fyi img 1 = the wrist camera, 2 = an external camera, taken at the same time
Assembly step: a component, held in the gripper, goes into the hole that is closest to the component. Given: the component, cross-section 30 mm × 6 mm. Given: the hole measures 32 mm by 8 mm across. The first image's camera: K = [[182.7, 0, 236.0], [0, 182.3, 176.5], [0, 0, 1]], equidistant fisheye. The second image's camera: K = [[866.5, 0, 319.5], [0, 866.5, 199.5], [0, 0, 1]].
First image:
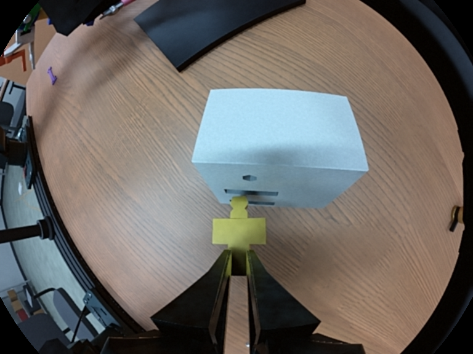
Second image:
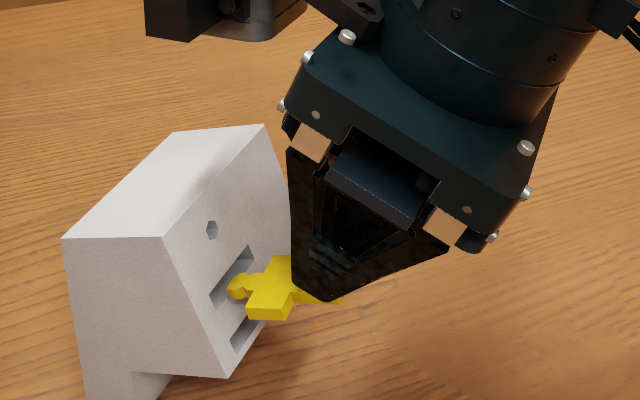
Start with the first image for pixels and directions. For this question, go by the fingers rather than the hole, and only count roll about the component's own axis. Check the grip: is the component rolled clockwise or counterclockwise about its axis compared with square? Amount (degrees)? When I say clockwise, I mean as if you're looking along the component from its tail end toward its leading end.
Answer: Counterclockwise, 7°
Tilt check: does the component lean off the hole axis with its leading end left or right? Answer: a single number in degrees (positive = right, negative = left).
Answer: -5
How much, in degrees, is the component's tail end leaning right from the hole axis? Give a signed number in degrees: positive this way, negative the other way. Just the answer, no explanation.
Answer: 5
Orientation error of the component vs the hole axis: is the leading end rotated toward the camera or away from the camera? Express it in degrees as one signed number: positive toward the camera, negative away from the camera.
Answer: 3
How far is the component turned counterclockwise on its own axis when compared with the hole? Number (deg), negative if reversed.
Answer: 2
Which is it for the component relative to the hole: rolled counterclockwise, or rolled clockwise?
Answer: Counterclockwise
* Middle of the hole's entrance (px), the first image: [251, 192]
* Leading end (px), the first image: [239, 196]
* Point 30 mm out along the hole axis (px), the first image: [246, 243]
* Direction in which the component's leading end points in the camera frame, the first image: [0.01, -0.94, 0.34]
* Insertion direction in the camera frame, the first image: [0.10, -0.91, 0.39]
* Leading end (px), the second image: [230, 285]
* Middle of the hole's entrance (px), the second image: [232, 276]
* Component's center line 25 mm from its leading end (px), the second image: [290, 286]
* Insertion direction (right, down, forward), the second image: [-0.87, 0.04, 0.49]
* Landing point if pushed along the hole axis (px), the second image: [223, 285]
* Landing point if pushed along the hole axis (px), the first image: [240, 191]
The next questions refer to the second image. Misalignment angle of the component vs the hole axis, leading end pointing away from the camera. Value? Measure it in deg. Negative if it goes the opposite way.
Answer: -6
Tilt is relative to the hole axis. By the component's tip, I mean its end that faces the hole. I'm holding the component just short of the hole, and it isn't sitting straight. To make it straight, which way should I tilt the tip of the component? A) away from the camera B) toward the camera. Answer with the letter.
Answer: A
